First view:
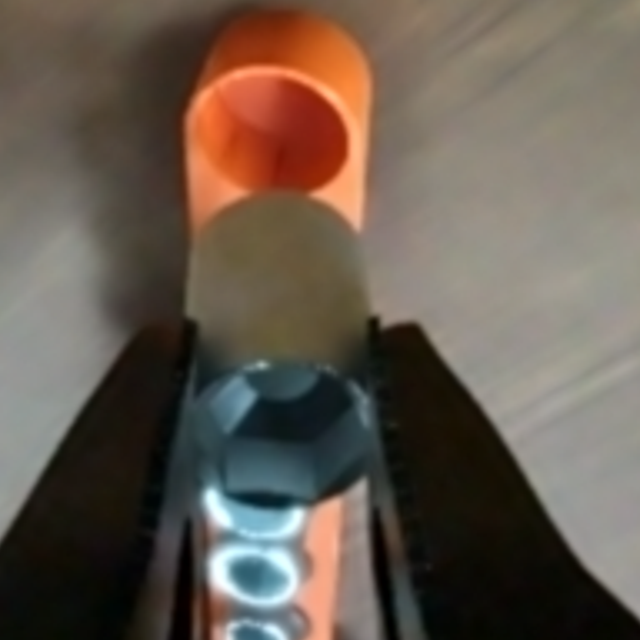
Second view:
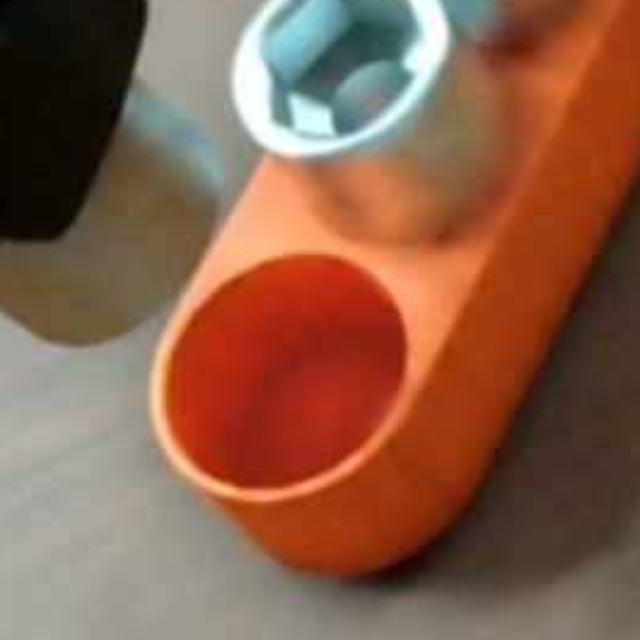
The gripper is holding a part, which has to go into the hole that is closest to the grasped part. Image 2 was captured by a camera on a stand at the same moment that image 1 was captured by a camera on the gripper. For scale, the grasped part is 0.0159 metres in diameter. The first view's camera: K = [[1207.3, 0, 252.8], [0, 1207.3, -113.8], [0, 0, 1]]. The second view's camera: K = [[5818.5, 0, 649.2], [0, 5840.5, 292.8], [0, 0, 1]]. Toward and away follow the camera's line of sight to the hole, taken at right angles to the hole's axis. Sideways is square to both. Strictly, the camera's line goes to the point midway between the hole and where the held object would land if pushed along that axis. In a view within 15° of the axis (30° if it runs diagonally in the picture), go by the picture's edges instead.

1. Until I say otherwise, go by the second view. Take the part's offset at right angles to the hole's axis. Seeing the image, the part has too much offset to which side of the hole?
The left

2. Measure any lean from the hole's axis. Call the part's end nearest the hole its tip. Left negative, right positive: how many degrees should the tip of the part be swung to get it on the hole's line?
-9°

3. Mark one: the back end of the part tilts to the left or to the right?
left

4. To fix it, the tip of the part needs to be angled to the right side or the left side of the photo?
It needs to be angled to the left side.

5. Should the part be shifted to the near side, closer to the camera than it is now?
Yes

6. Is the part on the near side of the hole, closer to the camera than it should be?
No

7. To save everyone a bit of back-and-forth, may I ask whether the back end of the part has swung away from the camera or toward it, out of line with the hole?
Away

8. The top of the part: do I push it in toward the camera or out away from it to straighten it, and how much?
In toward the camera, 7 degrees

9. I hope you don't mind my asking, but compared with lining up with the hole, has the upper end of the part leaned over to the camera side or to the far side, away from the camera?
Far side
